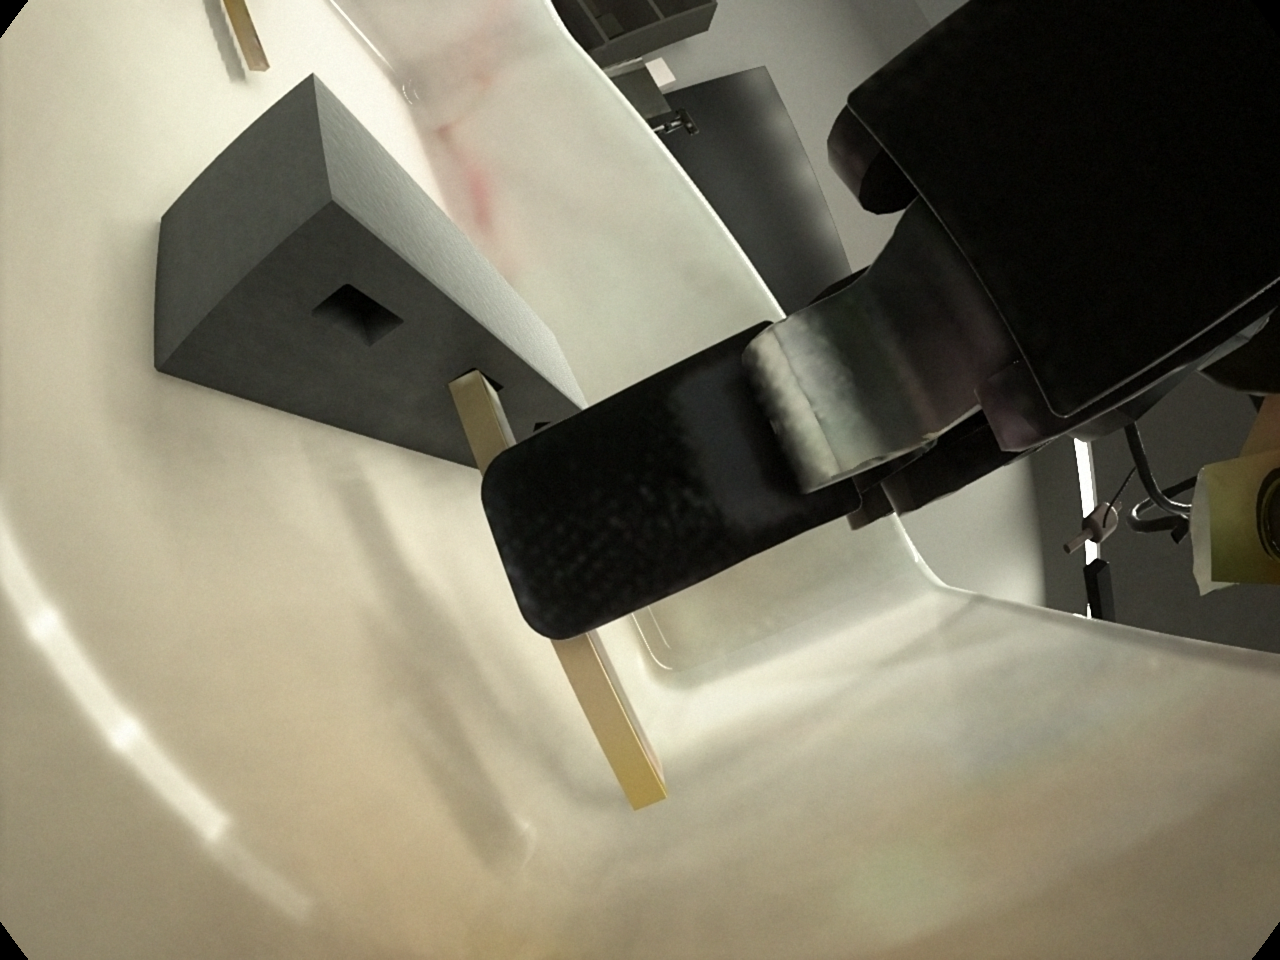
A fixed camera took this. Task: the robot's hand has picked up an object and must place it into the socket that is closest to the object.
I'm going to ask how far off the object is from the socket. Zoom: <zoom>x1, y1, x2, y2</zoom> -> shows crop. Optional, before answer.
<zoom>340, 280, 580, 520</zoom>
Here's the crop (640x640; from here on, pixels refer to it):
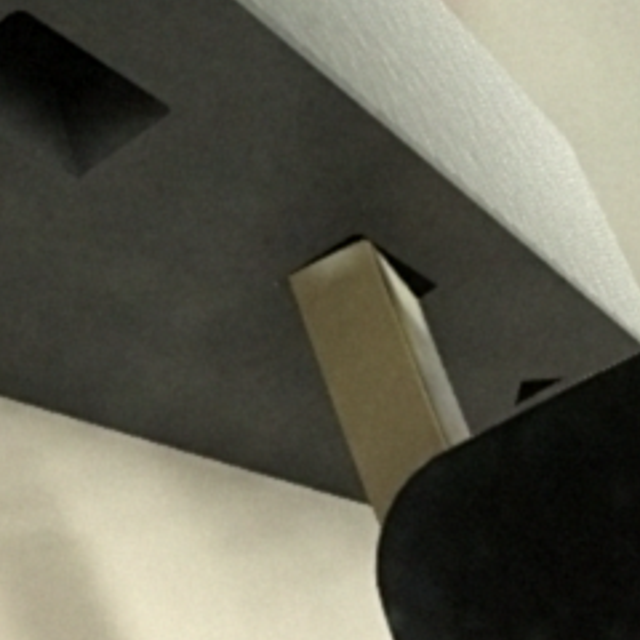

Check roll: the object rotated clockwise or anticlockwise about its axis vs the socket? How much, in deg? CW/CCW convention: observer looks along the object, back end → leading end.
clockwise, 10.5°

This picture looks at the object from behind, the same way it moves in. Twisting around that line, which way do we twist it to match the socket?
Counterclockwise.

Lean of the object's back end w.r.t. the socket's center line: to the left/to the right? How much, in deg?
left, 1.2°

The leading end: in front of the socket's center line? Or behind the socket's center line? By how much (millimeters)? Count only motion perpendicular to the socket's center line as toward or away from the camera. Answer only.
in front, 6 mm

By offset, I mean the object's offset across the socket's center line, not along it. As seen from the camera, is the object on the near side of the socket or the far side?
near

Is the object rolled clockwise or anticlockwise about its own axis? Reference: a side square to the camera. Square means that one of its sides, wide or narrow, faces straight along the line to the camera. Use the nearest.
anticlockwise

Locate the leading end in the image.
(354, 282)

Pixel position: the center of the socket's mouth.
(360, 284)

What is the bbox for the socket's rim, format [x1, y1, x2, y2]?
[274, 231, 439, 331]

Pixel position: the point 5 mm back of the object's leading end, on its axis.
(385, 366)

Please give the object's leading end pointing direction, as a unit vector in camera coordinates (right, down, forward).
[-0.42, -0.89, 0.17]

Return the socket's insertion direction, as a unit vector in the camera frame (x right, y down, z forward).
[-0.44, -0.88, 0.18]

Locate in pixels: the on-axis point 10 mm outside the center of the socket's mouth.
(424, 440)

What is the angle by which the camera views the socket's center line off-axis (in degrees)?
63.2°

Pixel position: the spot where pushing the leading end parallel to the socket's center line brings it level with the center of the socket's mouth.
(335, 235)

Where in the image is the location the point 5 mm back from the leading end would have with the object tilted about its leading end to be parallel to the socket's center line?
(387, 365)

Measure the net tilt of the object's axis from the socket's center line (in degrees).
1.4°
